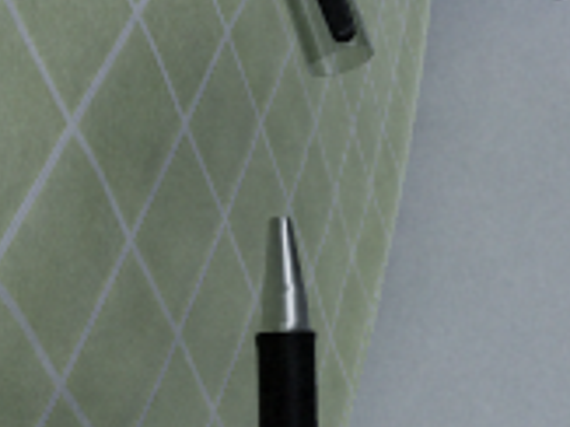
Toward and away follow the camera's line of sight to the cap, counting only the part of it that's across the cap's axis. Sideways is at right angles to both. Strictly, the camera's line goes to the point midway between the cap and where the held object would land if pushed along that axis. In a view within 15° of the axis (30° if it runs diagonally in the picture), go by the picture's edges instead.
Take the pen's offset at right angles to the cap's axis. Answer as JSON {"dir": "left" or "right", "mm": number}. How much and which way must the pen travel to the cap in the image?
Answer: {"dir": "right", "mm": 14.4}
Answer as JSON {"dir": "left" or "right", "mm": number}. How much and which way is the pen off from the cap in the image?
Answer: {"dir": "left", "mm": 14.4}
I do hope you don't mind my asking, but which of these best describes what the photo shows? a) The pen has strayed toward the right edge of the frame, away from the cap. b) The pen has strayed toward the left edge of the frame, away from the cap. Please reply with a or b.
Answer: b
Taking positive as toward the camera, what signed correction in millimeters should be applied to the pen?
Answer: +4.2 mm
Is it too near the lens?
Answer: No
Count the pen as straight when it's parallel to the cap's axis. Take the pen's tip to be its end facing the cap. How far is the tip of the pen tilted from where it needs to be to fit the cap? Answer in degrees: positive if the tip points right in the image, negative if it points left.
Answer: +11.0°
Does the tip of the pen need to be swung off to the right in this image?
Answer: No.
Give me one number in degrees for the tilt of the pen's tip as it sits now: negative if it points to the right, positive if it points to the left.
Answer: -11.0°
